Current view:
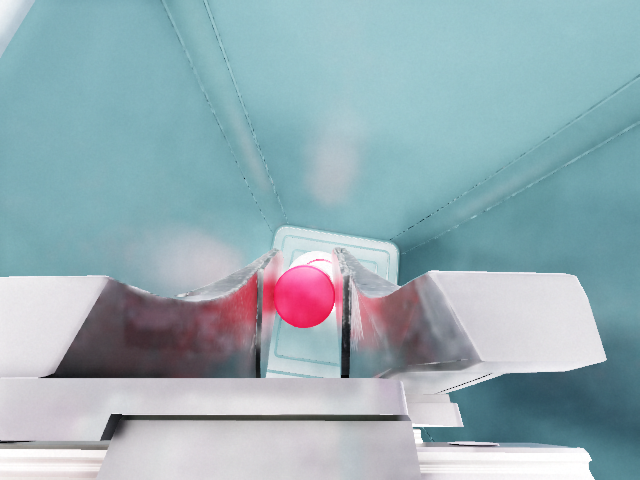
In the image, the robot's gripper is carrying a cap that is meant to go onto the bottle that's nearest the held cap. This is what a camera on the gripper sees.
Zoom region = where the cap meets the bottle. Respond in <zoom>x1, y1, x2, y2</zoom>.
<zoom>240, 230, 360, 350</zoom>
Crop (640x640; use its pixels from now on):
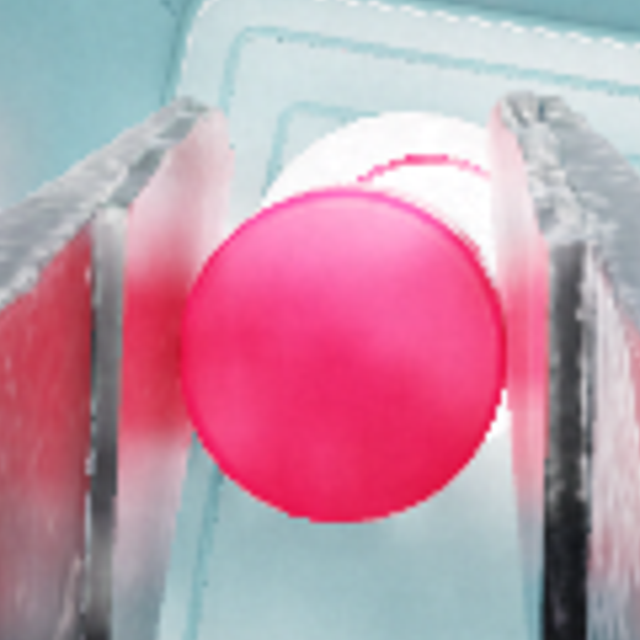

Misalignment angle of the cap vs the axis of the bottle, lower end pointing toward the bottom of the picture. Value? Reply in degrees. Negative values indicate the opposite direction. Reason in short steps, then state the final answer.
Lower end at x=353, y=335
10 mm back along its center line: x=344, y=350
If it were straight, that would be at x=352, y=335
The difference has a component of 15.6 px toward the bottom of the picture
At about 10.78 px/mm, that's 15.6 / 10.78 = 1.4 mm
Its back end leans asin(1.4 / 10) = 8° that way, so its lower end points toward the top of the picture
Answer: -8

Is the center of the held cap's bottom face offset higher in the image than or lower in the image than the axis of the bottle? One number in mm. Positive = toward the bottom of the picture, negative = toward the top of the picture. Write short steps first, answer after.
Lower end at x=353, y=335, bottle at x=433, y=258
Gap along the axis ≈ 34.9 mm
Pushed straight on, it lands at x=354, y=336
Its miss has a component of 78.2 px toward the bottom of the picture
Scale that way ≈ 7.83 px/mm
Offset = 78.2 / 7.83 = 10.0 mm
Answer: +10.0

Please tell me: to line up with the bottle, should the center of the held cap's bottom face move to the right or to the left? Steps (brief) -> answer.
Lower end at x=353, y=335, bottle at x=433, y=258
Gap along the axis ≈ 34.9 mm
Pushed straight on, it lands at x=354, y=336
Its miss has a component of 78.6 px to the left
Scale that way ≈ 7.7 px/mm
Offset = 78.6 / 7.7 = 10.2 mm
Answer: right
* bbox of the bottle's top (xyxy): [339, 165, 526, 355]
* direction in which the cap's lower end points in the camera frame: [0.03, 0.07, 1.00]
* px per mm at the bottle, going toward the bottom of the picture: 7.7
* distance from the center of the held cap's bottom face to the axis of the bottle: 14.3 mm
